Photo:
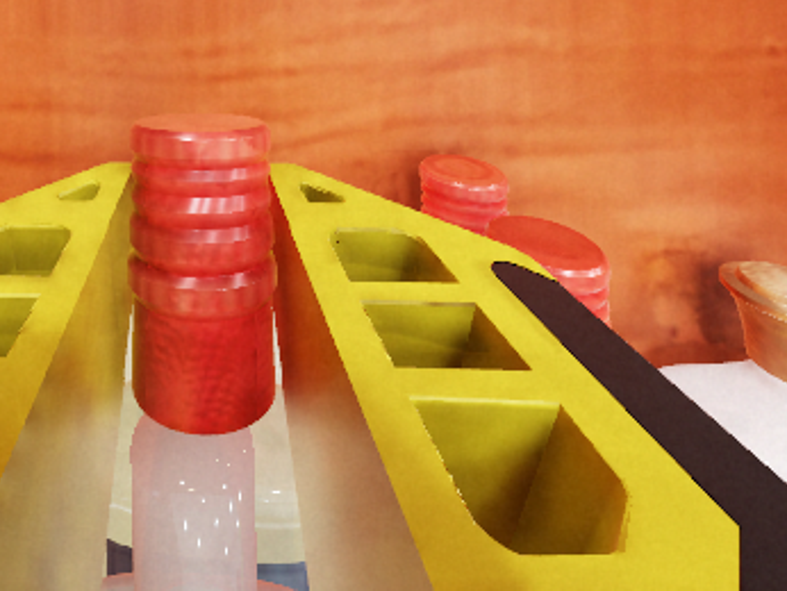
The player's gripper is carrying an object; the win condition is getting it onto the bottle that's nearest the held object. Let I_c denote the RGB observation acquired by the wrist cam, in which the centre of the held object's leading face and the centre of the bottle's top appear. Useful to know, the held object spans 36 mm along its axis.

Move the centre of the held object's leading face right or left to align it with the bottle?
left
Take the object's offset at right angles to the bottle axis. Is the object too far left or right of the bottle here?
right
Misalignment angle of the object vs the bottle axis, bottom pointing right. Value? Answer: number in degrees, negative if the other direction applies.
-1
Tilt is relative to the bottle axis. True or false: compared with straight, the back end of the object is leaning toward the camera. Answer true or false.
false
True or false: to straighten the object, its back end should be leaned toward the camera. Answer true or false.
true
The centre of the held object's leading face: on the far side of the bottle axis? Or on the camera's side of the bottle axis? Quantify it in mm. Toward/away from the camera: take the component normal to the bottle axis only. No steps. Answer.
camera's side, 2.7 mm
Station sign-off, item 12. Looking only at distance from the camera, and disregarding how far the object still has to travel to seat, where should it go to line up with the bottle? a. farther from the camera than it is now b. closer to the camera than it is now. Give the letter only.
a
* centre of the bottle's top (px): [191, 443]
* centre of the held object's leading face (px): [203, 386]
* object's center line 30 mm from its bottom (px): [200, 164]
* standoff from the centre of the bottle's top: 10.9 mm
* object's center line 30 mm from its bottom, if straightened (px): [198, 178]
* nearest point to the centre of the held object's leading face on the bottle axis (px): [190, 370]
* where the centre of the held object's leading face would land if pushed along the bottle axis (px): [205, 461]
